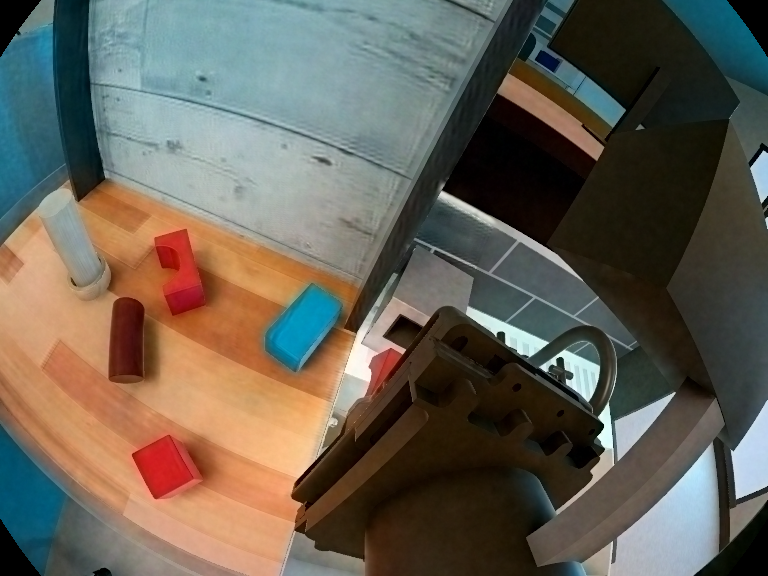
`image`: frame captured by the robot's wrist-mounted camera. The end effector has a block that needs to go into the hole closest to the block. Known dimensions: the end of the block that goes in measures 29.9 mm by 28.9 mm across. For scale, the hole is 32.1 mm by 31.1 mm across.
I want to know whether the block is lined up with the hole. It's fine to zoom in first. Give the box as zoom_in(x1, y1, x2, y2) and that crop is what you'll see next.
zoom_in(370, 270, 500, 400)
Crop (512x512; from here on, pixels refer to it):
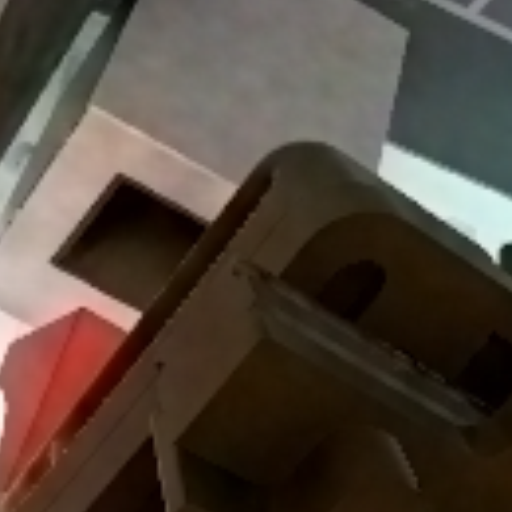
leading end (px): (118, 363)
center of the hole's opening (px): (166, 266)
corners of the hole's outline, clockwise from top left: (123, 180), (284, 269), (204, 341), (58, 263)
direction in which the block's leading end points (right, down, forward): [0.36, -0.76, 0.54]
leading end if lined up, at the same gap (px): (128, 366)
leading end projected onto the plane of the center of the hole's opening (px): (157, 263)
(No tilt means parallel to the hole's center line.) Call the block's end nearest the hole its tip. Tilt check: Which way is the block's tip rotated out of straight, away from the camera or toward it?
The tip is rotated 9.2° toward the camera.
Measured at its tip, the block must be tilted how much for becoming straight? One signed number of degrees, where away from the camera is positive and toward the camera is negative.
+9.2°
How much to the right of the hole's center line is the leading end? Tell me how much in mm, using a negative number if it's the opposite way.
-2
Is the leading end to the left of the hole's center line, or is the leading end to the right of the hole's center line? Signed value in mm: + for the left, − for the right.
2
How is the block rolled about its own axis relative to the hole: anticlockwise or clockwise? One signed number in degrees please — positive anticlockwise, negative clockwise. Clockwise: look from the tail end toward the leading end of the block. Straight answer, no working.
-8.8
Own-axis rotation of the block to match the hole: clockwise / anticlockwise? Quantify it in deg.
anticlockwise, 8.8 degrees
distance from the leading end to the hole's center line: 2 mm
